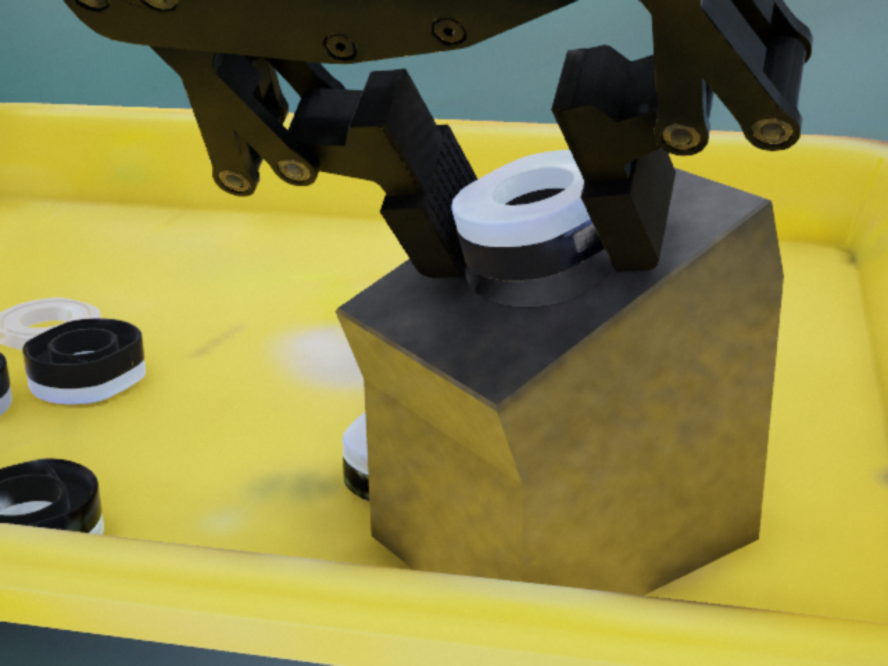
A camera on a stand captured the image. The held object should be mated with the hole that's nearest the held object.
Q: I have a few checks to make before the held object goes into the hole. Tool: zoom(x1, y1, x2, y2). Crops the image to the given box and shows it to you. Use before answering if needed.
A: zoom(340, 140, 650, 450)
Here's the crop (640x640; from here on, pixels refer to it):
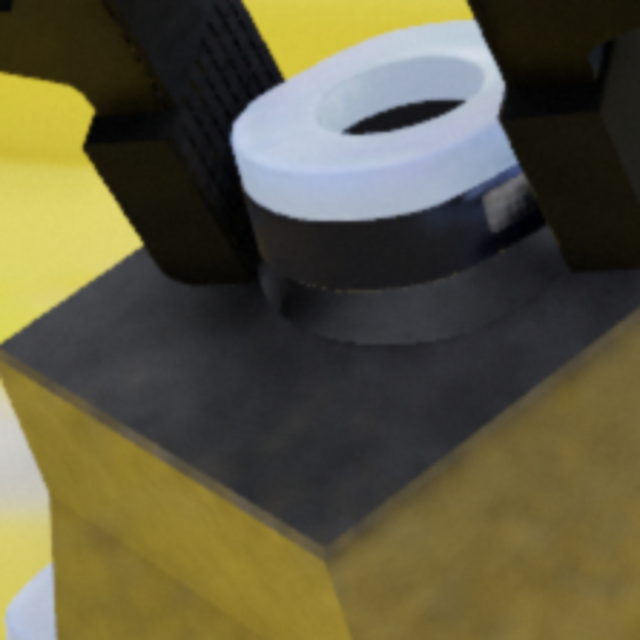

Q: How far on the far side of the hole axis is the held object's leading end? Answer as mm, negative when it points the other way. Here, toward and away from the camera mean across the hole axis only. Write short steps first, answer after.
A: Leading end at [426, 206], hole at [440, 225]
Gap along the axis ≈ 3.5 mm
Pushed straight in, it lands at [436, 241]
Its miss has a component of 13.7 px toward the camera
Scale that way ≈ 6.85 px/mm
Offset = 13.7 / 6.85 = 2.0 mm
=> -2.0

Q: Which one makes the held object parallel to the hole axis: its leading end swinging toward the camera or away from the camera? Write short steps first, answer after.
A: If it were straight, the held object would be seen about 57° from end-on
It's seen about 65° from end-on
Its tail end leans 65 - 57 = 8° away from the camera, so its leading end points toward the camera
=> away

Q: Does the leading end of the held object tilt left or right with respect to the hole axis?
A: left
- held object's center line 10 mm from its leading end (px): [397, 93]
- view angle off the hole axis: 57 degrees
